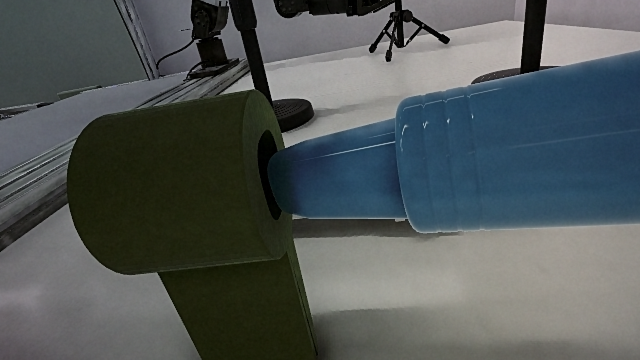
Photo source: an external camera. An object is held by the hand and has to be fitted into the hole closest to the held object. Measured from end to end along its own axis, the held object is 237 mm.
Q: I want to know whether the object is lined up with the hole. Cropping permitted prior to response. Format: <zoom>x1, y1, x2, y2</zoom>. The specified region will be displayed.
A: <zoom>180, 0, 540, 360</zoom>
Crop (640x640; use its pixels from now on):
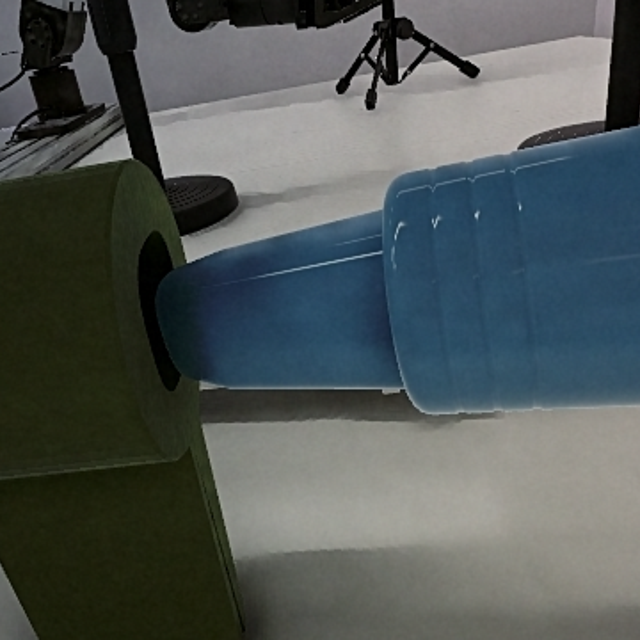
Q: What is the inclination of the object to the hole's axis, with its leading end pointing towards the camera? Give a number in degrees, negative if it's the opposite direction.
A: -16
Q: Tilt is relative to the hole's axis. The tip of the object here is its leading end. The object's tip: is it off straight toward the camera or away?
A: Away, by 16°.
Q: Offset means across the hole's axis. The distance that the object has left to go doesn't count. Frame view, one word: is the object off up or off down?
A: down
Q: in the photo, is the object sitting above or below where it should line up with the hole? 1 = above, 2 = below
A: 2
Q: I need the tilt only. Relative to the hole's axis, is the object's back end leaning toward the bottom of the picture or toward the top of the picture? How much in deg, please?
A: Down, 1°
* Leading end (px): (181, 323)
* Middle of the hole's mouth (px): (165, 309)
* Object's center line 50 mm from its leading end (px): (524, 281)
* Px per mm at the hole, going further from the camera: 1.6
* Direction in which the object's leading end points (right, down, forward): [-0.92, 0.11, 0.38]
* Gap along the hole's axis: 2 mm
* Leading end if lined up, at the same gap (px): (178, 307)
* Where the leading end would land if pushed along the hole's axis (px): (168, 324)
